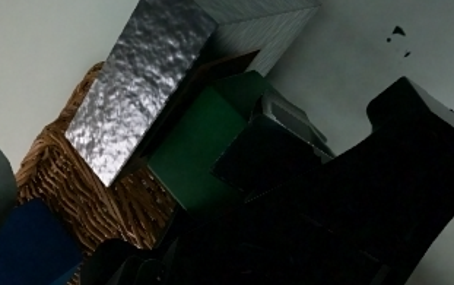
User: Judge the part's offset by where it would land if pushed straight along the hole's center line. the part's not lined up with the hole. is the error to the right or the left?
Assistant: to the left
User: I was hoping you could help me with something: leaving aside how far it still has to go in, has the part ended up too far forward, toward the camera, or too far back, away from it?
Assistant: back
